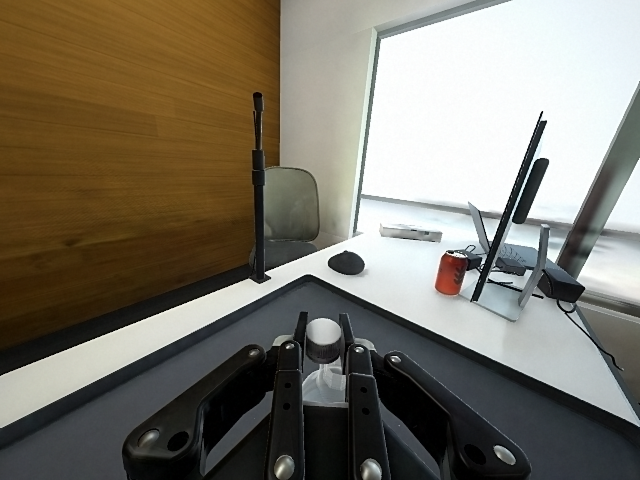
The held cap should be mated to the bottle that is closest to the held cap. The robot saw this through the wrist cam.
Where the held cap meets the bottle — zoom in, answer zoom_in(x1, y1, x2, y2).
zoom_in(270, 310, 390, 430)
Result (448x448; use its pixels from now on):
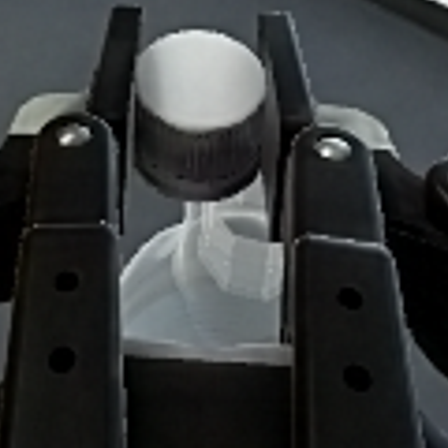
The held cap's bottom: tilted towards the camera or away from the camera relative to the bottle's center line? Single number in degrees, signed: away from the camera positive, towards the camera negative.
1
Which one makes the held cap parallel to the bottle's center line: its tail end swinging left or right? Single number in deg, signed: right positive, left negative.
1
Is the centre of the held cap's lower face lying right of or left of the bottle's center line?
left
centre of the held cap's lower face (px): (195, 142)
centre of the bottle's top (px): (258, 198)
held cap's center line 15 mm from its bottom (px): (199, 80)
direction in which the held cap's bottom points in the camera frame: [-0.05, 0.94, 0.34]
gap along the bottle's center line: 9 mm
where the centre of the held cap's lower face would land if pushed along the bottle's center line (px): (192, 177)
